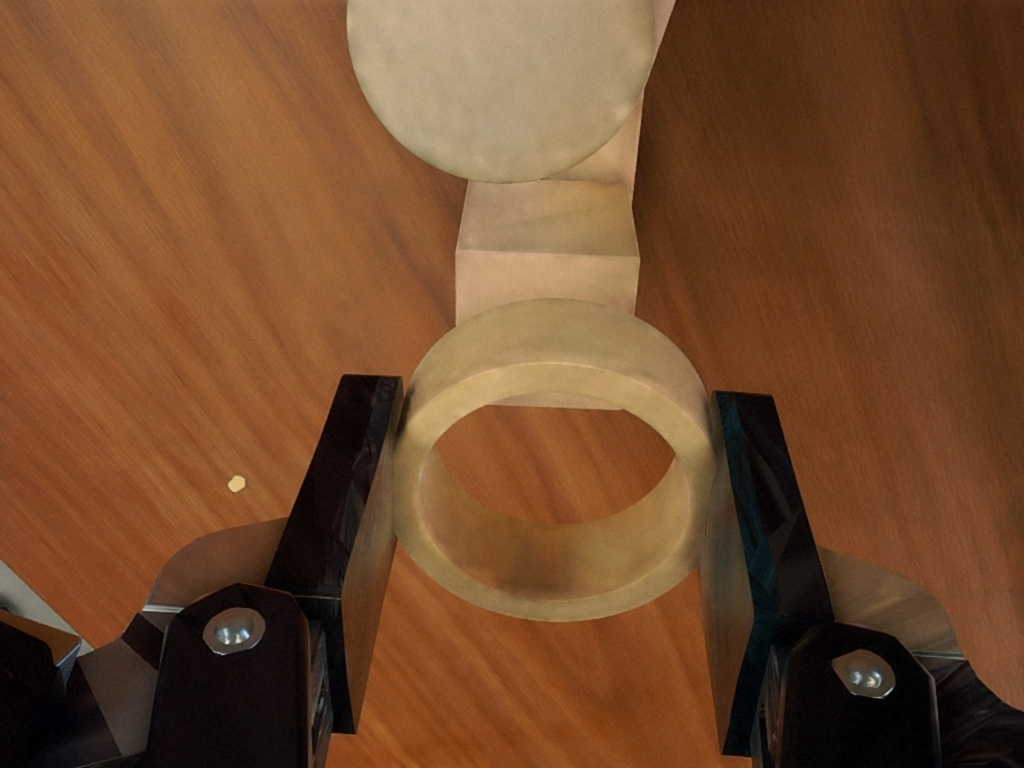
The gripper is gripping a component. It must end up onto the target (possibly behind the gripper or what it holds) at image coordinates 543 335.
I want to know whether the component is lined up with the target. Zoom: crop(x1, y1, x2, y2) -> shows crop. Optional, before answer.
crop(360, 80, 840, 560)
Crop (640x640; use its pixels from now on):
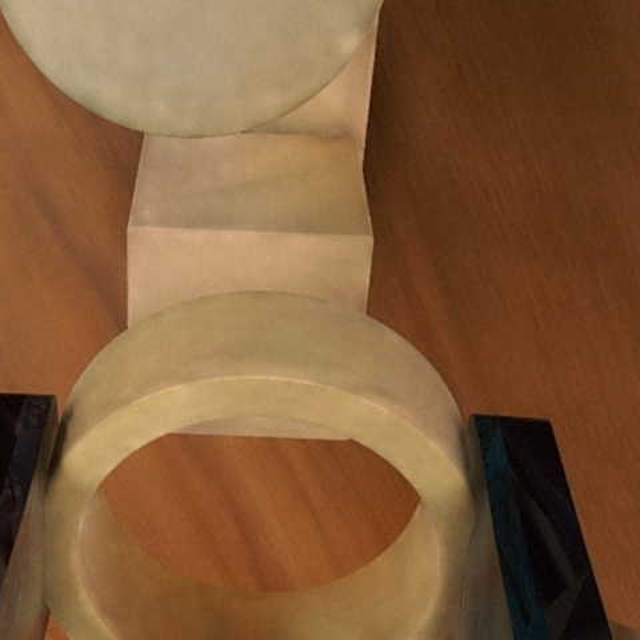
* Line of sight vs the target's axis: 31°
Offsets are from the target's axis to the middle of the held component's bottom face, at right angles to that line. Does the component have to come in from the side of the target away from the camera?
No
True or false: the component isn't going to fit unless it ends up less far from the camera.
False
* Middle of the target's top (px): [245, 341]
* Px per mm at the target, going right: 8.4
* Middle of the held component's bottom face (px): [260, 466]
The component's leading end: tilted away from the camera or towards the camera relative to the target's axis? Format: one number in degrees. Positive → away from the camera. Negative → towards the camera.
0
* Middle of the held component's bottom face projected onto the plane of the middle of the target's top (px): [260, 319]
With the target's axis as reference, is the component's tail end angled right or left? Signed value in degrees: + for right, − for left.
-1
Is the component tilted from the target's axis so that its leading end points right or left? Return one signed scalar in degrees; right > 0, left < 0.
1
